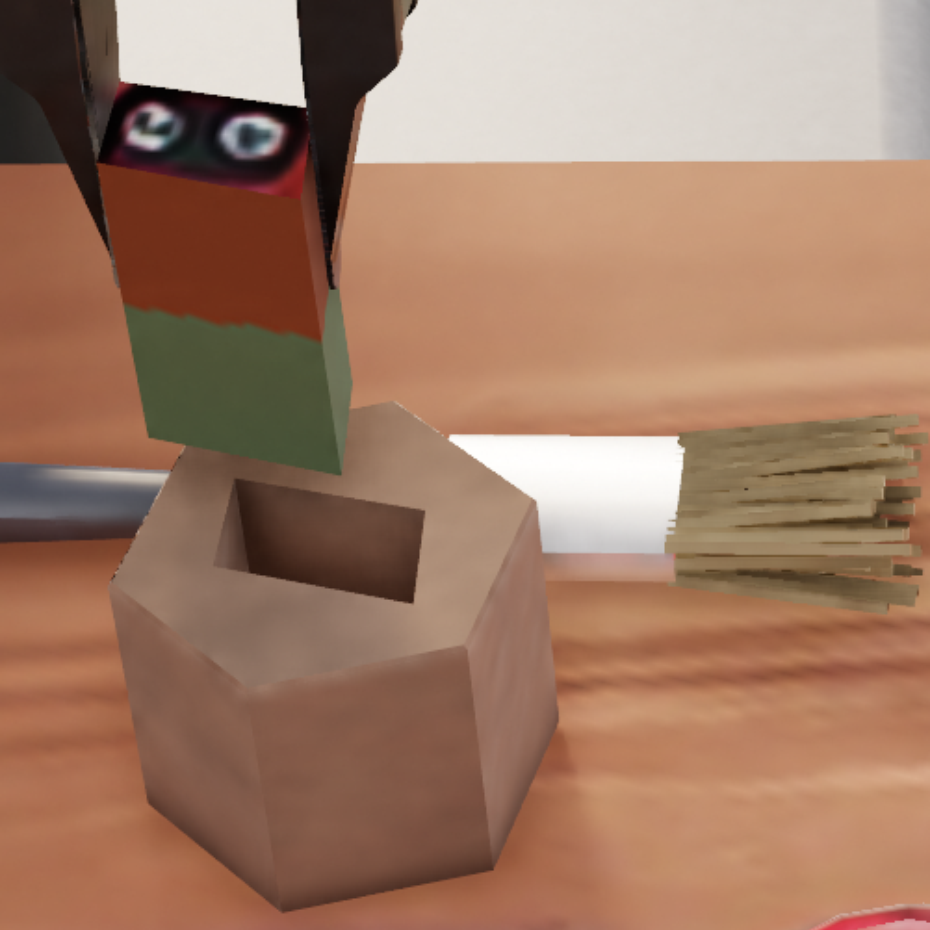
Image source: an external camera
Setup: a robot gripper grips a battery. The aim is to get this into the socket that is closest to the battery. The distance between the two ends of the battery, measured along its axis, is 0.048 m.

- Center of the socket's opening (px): [322, 540]
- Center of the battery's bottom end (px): [253, 412]
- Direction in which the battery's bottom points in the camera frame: [0.12, 0.69, 0.72]
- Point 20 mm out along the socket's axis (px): [305, 423]
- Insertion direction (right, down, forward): [0.11, 0.73, 0.67]
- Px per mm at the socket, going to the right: 7.9
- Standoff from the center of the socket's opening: 9.8 mm
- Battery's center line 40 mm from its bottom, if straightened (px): [216, 169]
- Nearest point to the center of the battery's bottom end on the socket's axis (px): [314, 483]
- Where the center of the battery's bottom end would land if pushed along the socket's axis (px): [262, 469]

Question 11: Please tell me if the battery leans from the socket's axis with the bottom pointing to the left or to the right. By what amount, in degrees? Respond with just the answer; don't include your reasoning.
0°

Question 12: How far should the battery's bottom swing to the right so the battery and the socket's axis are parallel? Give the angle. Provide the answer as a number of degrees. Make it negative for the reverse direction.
0

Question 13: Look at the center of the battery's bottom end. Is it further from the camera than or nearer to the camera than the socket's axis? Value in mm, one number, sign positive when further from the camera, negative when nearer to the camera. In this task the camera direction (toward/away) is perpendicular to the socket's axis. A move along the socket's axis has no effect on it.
+15.0

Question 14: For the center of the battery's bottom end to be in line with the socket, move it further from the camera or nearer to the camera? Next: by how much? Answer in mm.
Nearer, 15.0 mm

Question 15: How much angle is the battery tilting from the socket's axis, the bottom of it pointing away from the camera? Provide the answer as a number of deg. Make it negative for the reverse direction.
+4

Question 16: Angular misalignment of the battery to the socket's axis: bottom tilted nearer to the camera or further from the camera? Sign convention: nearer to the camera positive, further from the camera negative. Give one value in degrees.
-4
